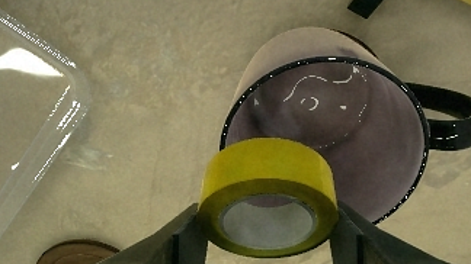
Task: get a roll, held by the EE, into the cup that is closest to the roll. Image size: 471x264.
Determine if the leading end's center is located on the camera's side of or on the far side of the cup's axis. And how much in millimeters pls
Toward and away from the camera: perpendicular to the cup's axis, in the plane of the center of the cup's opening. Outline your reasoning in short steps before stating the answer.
Leading end at [267, 183], cup at [323, 157]
Gap along the axis ≈ 26.5 mm
Pushed straight in, it lands at [268, 149]
Its miss has a component of 13.8 px towards the camera
Scale that way ≈ 2.03 px/mm
Offset = 13.8 / 2.03 = 6.8 mm
Final answer: 6.8 mm to the camera's side
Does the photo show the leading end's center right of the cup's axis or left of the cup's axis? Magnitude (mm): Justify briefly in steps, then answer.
Leading end at [267, 183], cup at [323, 157]
Gap along the axis ≈ 26.5 mm
Pushed straight in, it lands at [268, 149]
Its miss has a component of 53.3 px left
Scale that way ≈ 2.32 px/mm
Offset = 53.3 / 2.32 = 23.0 mm
Final answer: 23.0 mm left
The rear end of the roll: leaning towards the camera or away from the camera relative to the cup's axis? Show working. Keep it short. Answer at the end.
If it were straight, the roll would be seen about 33° from end-on
It's seen about 51° from end-on
Its rear end leans 51 - 33 = 18° away from the camera, so its leading end points towards the camera
Final answer: away
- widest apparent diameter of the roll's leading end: 129 px
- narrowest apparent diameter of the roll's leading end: 82 px
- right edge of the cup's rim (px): [423, 147]
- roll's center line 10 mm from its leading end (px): [267, 205]
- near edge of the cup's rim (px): [316, 61]
